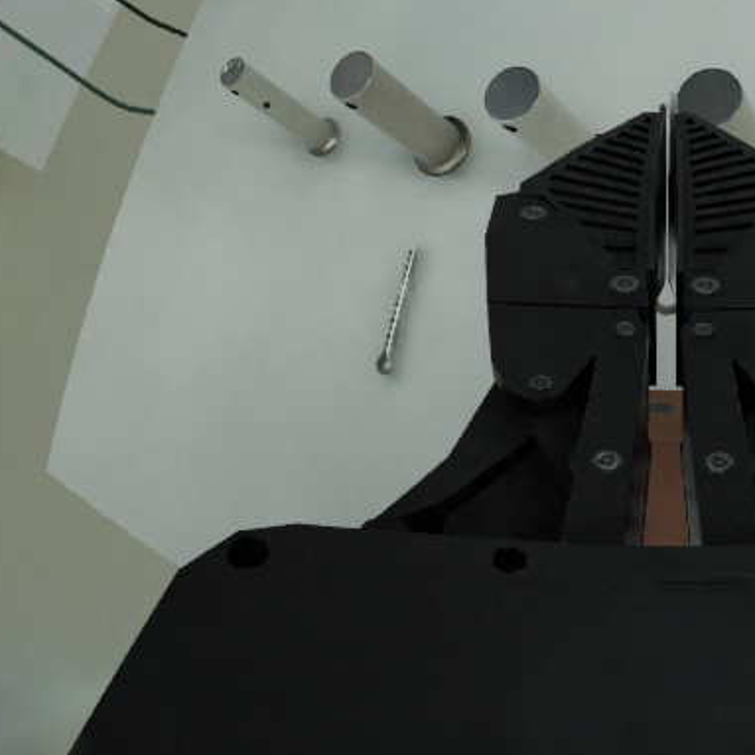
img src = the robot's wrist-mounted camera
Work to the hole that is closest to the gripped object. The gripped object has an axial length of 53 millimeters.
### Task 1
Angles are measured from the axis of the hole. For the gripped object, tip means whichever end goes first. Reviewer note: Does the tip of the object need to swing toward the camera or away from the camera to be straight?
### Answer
The tip needs to swing 3° away from the camera.
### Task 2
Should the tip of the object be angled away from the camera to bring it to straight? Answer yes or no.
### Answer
yes
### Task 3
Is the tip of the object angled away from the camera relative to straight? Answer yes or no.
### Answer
no
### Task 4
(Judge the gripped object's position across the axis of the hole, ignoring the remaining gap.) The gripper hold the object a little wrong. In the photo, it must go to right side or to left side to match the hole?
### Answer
Left side
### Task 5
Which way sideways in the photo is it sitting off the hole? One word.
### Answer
right
